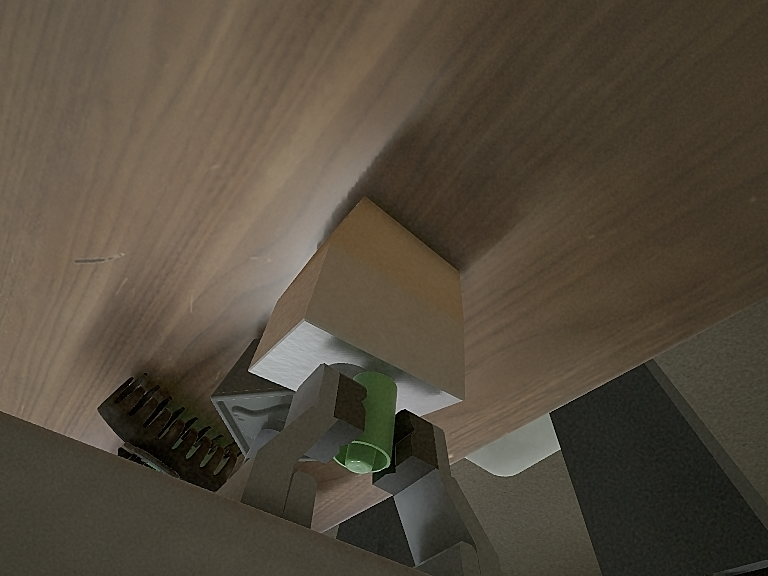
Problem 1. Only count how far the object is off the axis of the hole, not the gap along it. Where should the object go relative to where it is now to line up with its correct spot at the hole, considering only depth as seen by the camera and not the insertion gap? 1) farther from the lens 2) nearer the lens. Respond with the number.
1
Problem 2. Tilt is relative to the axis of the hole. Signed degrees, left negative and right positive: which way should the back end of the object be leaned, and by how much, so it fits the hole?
+2.0°
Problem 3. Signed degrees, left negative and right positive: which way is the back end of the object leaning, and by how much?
-2.0°
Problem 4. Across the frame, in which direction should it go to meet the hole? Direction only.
left
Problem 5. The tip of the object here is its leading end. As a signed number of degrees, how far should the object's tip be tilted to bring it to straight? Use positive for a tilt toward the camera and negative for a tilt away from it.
+10.2°
